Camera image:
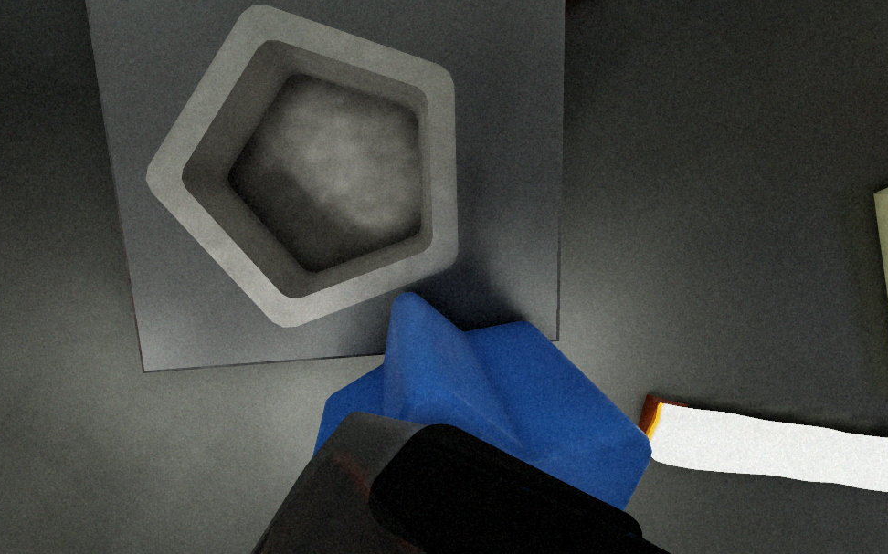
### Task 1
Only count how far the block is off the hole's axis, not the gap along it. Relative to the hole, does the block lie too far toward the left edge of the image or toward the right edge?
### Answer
It lies too far toward the right edge.
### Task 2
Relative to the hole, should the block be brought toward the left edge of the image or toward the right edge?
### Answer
It should be brought toward the left edge.
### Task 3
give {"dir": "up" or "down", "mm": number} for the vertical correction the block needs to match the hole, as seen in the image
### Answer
{"dir": "up", "mm": 42.2}
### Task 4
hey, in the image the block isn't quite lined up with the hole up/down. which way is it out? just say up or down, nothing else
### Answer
down
